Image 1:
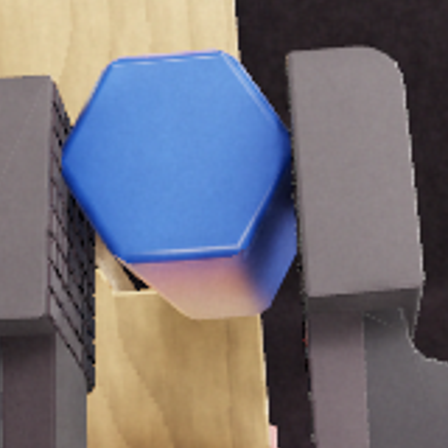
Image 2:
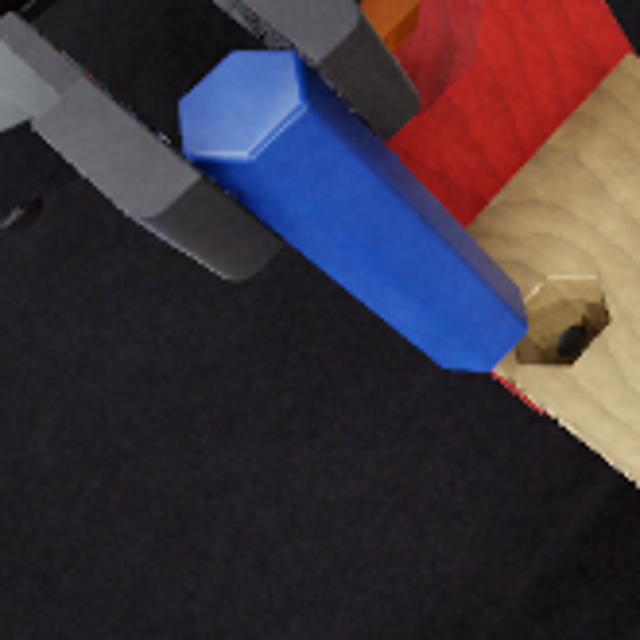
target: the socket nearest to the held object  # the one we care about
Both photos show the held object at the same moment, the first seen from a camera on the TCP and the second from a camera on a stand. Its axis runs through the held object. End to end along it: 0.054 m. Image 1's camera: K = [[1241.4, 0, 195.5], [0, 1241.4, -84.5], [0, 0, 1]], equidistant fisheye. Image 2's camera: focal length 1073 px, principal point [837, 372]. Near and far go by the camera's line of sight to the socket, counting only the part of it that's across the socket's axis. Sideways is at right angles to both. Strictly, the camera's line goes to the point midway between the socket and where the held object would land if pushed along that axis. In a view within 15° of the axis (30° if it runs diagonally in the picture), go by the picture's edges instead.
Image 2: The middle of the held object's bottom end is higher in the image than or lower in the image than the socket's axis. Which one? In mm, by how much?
9 mm lower
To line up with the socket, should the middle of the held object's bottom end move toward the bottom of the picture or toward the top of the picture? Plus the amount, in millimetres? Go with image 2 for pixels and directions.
9 mm up
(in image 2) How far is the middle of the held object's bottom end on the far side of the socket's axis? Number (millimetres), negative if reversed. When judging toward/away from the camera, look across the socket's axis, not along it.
4
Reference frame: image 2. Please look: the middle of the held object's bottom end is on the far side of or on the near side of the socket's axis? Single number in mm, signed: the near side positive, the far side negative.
-4
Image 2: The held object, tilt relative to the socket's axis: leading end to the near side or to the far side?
far side
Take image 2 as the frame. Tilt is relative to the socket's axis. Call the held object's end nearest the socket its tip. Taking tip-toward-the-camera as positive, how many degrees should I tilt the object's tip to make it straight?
4 degrees
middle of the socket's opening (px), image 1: [150, 224]
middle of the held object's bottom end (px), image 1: [222, 251]
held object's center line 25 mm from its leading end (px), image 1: [205, 217]
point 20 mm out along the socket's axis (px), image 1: [132, 210]
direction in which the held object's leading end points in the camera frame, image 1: [0.08, 0.39, 0.92]
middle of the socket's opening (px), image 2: [557, 321]
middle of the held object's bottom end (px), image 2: [481, 327]
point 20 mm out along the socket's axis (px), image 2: [489, 253]
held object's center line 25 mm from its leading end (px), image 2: [390, 242]
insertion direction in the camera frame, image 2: [0.26, 0.43, 0.86]
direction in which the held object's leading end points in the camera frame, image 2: [0.18, 0.41, 0.89]
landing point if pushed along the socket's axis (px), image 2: [505, 348]
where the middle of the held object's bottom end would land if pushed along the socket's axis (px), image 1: [224, 254]
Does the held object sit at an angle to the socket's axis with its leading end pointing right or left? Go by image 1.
right
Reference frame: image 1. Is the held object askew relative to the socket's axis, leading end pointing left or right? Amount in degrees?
2° right
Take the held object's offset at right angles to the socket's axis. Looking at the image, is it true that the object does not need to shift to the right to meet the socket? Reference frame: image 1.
Yes
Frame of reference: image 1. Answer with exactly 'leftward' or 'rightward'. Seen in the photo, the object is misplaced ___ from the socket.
rightward
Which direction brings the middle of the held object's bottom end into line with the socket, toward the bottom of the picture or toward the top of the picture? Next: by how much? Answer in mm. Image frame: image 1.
4 mm up
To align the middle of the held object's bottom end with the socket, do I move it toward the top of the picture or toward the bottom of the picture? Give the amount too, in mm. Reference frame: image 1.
4 mm up
